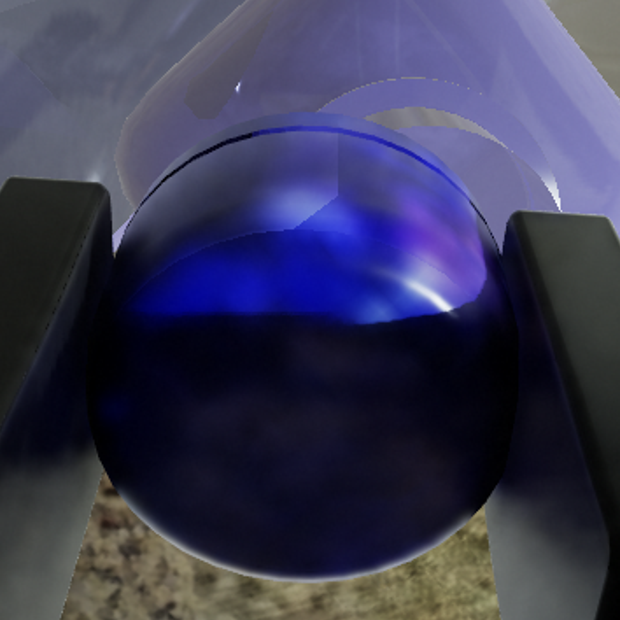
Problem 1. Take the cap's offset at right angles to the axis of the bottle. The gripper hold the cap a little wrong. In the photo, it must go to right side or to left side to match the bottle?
Right side

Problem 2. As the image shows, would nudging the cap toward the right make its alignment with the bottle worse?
No

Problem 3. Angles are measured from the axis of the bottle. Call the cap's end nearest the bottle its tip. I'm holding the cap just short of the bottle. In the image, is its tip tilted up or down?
Up
